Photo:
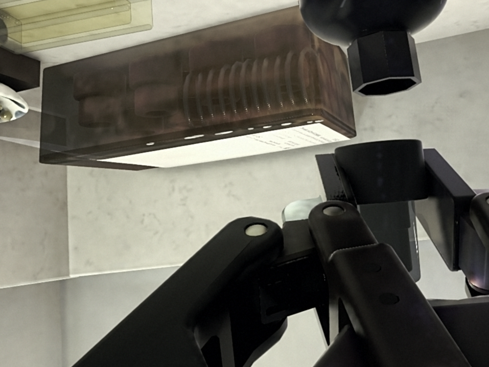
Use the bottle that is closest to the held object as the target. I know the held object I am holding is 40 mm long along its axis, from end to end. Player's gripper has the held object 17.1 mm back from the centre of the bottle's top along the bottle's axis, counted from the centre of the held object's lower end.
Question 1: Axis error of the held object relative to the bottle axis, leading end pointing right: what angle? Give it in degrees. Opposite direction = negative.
+2
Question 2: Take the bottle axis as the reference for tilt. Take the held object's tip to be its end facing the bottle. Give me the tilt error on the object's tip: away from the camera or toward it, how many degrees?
Toward the camera, 4°
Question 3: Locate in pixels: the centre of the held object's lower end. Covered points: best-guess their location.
[377, 144]
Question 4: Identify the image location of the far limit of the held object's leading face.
[378, 147]
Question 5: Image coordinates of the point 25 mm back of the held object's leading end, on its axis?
[386, 229]
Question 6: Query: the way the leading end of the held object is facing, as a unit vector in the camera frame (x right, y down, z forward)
[-0.08, -0.99, 0.13]
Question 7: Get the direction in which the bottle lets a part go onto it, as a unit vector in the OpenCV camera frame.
[-0.11, -0.97, 0.21]
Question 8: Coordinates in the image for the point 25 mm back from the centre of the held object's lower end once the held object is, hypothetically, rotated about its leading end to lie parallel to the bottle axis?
[390, 228]
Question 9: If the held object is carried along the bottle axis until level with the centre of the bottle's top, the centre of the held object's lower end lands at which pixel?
[369, 89]
